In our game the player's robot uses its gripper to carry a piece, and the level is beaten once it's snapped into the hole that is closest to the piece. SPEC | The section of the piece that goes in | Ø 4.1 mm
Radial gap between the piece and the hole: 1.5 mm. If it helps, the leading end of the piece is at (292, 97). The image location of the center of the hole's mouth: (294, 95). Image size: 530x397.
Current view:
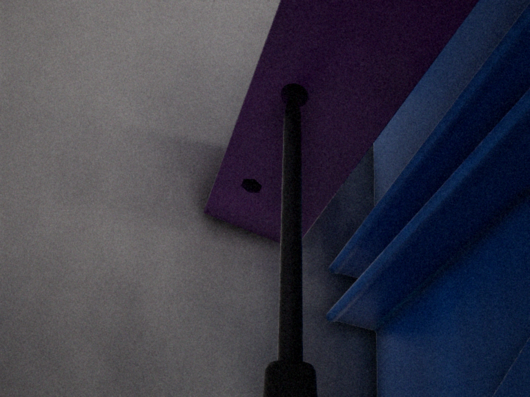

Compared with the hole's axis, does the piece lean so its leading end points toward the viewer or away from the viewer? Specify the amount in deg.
toward, 2°

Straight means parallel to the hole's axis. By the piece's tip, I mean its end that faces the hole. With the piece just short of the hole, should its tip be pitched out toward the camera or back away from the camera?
Back away from the camera

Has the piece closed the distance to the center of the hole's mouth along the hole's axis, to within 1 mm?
yes
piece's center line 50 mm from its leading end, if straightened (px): (236, 266)
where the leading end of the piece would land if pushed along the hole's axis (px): (293, 96)
